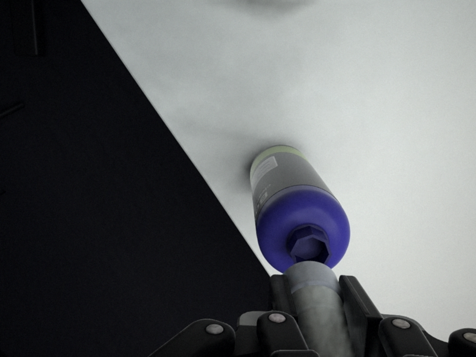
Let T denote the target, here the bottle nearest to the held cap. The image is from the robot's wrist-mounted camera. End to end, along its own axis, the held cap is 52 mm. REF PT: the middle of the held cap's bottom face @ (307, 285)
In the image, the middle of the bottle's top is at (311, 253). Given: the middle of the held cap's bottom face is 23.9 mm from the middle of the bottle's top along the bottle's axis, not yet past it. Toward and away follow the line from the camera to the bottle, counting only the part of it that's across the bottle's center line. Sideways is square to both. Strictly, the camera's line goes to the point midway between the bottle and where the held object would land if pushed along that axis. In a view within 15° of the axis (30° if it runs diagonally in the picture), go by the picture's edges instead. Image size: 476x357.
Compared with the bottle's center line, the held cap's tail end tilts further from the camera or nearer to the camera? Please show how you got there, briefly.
Leading end at (307, 285)
30 mm back along its center line: (320, 337)
If it were straight, that would be at (321, 330)
The difference has a component of 6.6 px further from the camera
At about 2.46 px/mm, that's 6.6 / 2.46 = 2.7 mm
Its tail end leans asin(2.7 / 30) = 5° that way, so its leading end points nearer to the camera
Final answer: Further
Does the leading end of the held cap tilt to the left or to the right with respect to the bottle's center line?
Right
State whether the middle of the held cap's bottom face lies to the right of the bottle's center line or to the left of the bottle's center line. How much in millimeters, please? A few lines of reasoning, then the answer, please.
Leading end at (307, 285), bottle at (311, 253)
Gap along the axis ≈ 23.9 mm
Pushed straight on, it lands at (299, 260)
Its miss has a component of 13.1 px to the left
Scale that way ≈ 2.11 px/mm
Offset = 13.1 / 2.11 = 6.2 mm
Final answer: 6.2 mm left
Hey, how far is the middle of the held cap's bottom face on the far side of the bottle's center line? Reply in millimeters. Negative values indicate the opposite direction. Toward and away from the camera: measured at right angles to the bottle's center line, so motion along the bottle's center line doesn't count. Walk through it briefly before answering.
Leading end at (307, 285), bottle at (311, 253)
Gap along the axis ≈ 23.9 mm
Pushed straight on, it lands at (299, 260)
Its miss has a component of 2.4 px further from the camera
Scale that way ≈ 1.92 px/mm
Offset = 2.4 / 1.92 = 1.2 mm
Final answer: +1.2
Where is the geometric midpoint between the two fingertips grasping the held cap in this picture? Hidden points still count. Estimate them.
(310, 296)
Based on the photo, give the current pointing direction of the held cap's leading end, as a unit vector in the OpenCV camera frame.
[0.01, -0.36, 0.93]
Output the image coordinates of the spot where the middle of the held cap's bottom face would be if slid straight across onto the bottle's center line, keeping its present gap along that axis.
(321, 278)
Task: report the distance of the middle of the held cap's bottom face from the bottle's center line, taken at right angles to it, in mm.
6.3
